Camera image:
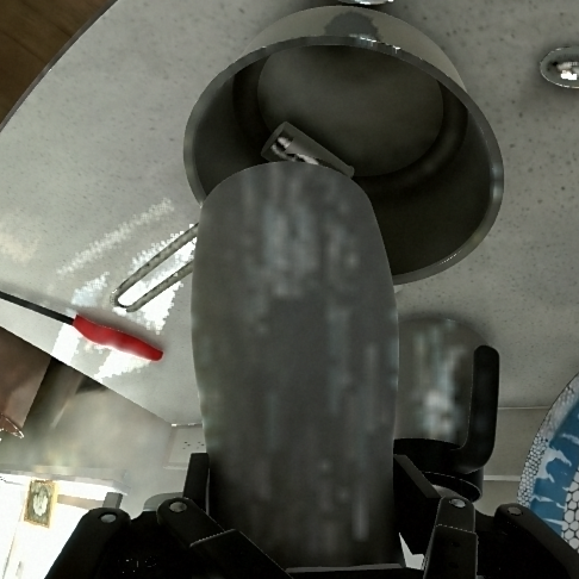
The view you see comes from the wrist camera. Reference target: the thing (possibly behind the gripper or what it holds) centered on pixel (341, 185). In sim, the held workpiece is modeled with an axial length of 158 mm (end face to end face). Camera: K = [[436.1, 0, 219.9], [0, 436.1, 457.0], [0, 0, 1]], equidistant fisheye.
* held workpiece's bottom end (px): (286, 218)
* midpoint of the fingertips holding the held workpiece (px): (297, 468)
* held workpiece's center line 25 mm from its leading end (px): (290, 261)
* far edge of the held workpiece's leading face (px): (279, 263)
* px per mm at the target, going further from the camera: 1.4
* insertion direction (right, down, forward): [0.24, -0.94, 0.26]
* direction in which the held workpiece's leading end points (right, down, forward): [0.00, -0.99, 0.15]
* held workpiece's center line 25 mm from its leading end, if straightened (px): (277, 255)
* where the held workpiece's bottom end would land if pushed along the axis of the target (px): (297, 170)

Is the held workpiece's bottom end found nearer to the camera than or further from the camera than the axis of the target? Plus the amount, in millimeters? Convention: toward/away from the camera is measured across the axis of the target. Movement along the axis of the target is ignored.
nearer, 3.8 mm

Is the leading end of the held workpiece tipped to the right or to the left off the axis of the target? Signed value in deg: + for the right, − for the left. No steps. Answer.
-13.2

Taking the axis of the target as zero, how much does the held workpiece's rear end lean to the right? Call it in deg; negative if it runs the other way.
13.2

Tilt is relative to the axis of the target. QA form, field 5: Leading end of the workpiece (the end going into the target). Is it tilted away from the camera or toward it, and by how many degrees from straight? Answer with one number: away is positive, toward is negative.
-7.6°

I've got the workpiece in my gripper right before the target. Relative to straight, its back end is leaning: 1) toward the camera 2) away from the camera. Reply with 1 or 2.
2

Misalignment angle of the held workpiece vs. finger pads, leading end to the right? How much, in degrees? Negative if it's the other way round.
-0.2

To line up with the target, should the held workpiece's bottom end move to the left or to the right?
right
